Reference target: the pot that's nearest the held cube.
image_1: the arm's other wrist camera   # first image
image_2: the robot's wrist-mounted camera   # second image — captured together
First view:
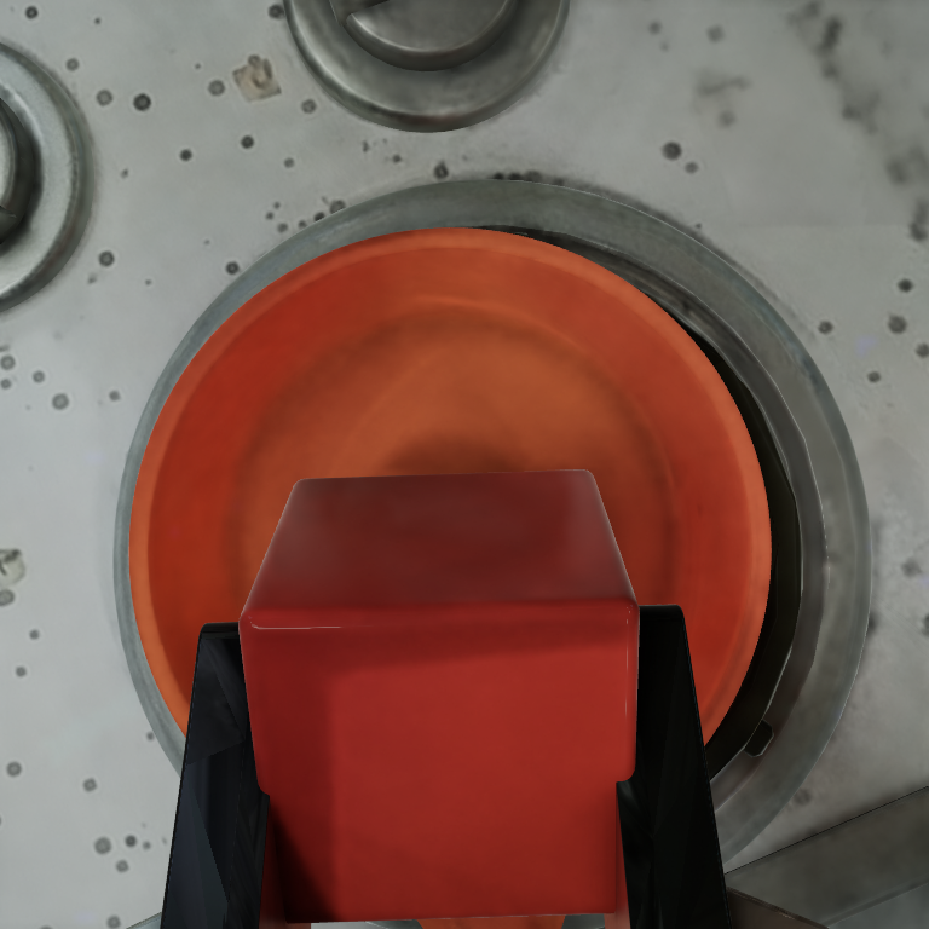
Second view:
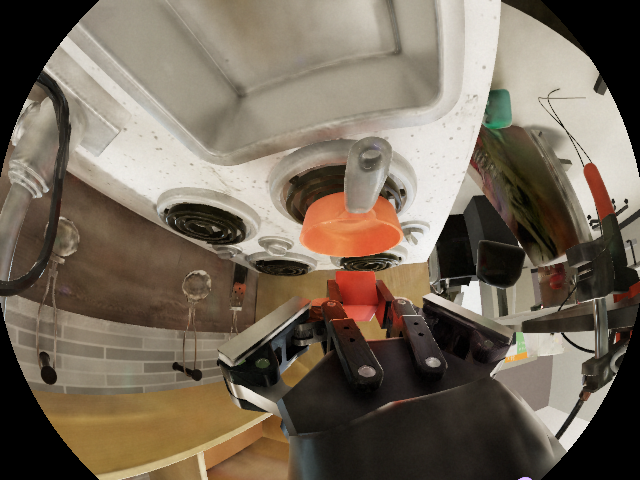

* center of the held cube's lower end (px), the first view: (449,601)
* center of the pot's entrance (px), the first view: (447,549)
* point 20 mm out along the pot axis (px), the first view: (443,559)
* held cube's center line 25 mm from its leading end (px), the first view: (446,746)
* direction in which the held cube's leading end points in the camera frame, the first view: [-0.01, -0.35, 0.94]
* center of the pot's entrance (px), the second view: (351,241)
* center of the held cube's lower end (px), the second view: (352,281)
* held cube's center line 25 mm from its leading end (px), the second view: (355,309)
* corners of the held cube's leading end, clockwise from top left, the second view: (335,270), (374,270), (366,290), (332,290)
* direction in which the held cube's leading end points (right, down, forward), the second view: [0.00, -0.73, 0.68]
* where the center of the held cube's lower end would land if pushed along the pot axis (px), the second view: (351,240)
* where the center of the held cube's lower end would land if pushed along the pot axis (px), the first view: (454,575)

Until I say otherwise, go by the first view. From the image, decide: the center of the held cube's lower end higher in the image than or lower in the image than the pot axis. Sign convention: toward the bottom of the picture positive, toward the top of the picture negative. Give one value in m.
0.0035

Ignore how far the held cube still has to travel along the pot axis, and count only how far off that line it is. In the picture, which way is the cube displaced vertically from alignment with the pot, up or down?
Down

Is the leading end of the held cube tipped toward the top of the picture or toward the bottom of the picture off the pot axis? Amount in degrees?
up, 22°

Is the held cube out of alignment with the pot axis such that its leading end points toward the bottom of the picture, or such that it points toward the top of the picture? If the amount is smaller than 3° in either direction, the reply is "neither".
up

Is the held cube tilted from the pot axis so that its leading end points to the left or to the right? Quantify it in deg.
left, 1°

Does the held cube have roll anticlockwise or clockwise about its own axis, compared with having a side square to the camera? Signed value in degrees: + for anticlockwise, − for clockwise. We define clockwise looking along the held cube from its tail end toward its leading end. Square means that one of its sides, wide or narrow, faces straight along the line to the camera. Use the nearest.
3
